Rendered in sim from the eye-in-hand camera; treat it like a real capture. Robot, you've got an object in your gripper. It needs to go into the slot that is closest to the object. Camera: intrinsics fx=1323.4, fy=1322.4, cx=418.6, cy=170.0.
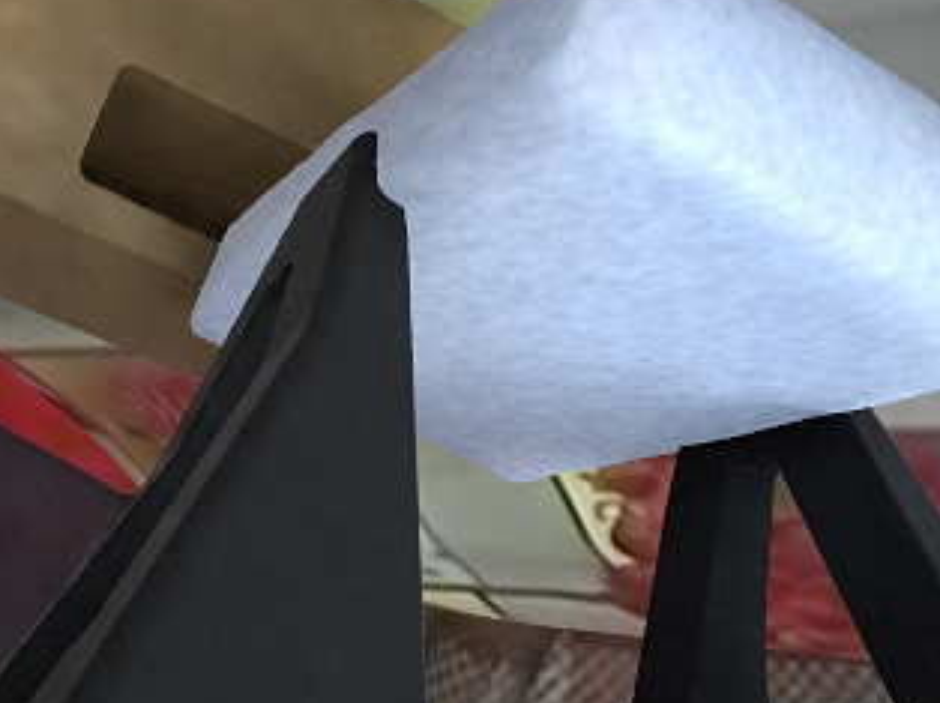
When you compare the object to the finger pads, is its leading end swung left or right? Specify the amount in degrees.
0°
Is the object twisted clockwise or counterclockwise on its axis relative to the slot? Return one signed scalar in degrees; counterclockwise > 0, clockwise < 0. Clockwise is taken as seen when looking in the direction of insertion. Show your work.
Across its leading end, its midline runs from (204, 276) to (531, 434)
Matched to the slot, that would run from (201, 283) to (533, 428)
So it's rolled about 2° clockwise
Answer: -2
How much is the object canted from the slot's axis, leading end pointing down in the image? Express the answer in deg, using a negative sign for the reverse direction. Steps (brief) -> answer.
Leading end at (374, 358)
50 mm back along its center line: (581, 266)
If it were straight, that would be at (582, 256)
The difference has a component of 9.9 px down in the image
At about 9.42 px/mm, that's 9.9 / 9.42 = 1.1 mm
Its tail end leans asin(1.1 / 50) = 1° that way, so its leading end points up in the image
Answer: -1
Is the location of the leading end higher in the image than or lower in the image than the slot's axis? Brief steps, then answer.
Leading end at (374, 358), slot at (279, 201)
Gap along the axis ≈ 0.9 mm
Pushed straight in, it lands at (371, 360)
Its miss has a component of 145.4 px down in the image
Scale that way ≈ 7.16 px/mm
Offset = 145.4 / 7.16 = 20.3 mm
Answer: Lower
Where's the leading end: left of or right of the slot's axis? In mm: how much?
Right, 14.0 mm
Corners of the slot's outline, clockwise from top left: (123, 59), (461, 222), (429, 336), (71, 176)
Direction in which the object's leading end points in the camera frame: [-0.45, 0.31, 0.84]
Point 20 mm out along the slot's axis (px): (338, 151)
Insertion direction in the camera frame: [-0.45, 0.33, 0.83]
